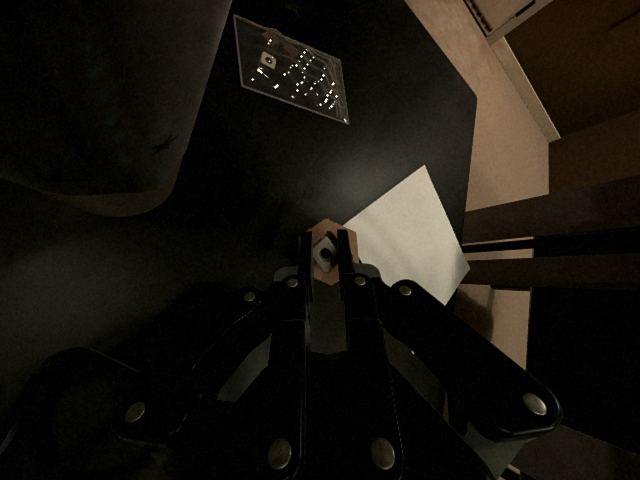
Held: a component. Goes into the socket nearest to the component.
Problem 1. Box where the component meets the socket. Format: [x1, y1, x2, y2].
[270, 210, 370, 310]
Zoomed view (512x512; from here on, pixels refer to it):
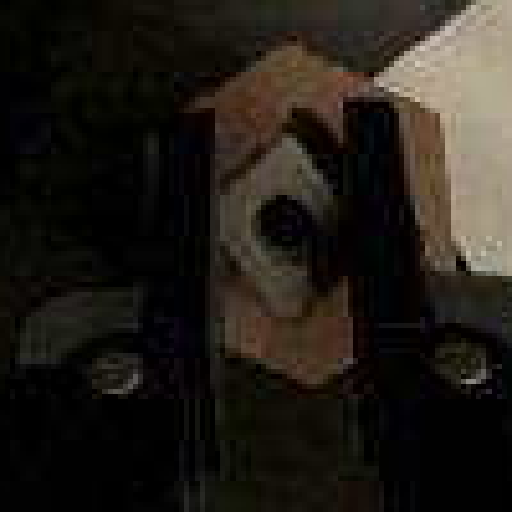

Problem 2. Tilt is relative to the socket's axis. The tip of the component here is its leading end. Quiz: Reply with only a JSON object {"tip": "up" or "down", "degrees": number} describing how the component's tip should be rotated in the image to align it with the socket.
{"tip": "down", "degrees": 5}

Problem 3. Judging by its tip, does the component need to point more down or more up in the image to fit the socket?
down

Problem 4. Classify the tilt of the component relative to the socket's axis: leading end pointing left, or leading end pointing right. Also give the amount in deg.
Right, 1°

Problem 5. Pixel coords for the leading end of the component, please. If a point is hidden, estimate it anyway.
(285,217)

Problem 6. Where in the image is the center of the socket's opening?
(299,213)

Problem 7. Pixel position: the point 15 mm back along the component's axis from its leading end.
(284,229)

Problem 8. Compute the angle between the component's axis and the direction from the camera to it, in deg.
5°

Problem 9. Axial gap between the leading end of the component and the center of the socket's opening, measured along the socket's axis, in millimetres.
Can't tell exactly from nearly end-on: roughly 0 to 11 mm. A side view would settle it.

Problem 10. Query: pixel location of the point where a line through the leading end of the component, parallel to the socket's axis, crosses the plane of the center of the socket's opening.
(284,216)

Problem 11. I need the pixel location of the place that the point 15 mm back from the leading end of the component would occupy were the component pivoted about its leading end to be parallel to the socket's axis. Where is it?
(286,218)

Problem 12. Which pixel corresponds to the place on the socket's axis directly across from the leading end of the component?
(300,213)
